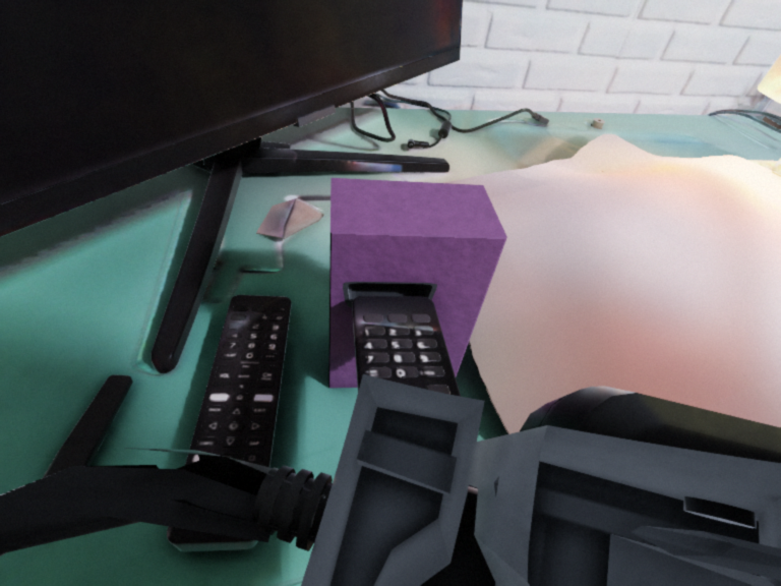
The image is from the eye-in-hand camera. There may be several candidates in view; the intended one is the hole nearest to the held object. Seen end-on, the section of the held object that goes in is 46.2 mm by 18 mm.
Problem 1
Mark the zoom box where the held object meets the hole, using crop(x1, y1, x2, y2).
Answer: crop(320, 250, 460, 390)
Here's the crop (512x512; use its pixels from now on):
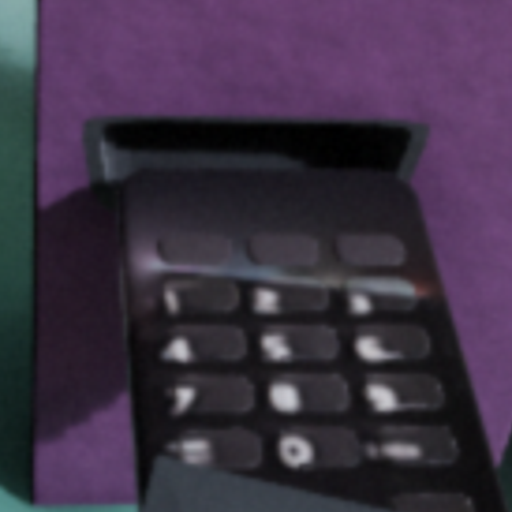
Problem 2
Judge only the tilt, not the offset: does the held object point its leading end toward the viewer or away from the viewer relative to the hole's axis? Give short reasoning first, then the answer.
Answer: Leading end at [260, 204]
30 mm back along its center line: [285, 347]
If it were straight, that would be at [279, 357]
The difference has a component of 8.3 px toward the viewer
At about 4.36 px/mm, that's 8.3 / 4.36 = 1.9 mm
Its tail end leans asin(1.9 / 30) = 4° that way, so its leading end points away from the viewer
Final answer: away
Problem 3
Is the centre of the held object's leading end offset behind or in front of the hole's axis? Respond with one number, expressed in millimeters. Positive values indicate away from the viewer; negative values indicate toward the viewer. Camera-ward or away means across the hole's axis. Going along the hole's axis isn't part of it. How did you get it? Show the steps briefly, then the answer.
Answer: Leading end at [260, 204], hole at [253, 167]
Gap along the axis ≈ 2.4 mm
Pushed straight in, it lands at [259, 193]
Its miss has a component of 26.7 px away from the viewer
Scale that way ≈ 4.48 px/mm
Offset = 26.7 / 4.48 = 6.0 mm
Final answer: 6.0
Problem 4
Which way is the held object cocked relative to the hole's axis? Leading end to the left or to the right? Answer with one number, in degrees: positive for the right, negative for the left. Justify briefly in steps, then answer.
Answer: Leading end at [260, 204]
30 mm back along its center line: [285, 347]
If it were straight, that would be at [279, 357]
The difference has a component of 6.8 px to the right
At about 7.06 px/mm, that's 6.8 / 7.06 = 1.0 mm
Its tail end leans asin(1.0 / 30) = 2° that way, so its leading end points to the left
Final answer: -2
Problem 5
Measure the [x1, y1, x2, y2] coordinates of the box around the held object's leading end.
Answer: [128, 164, 397, 241]
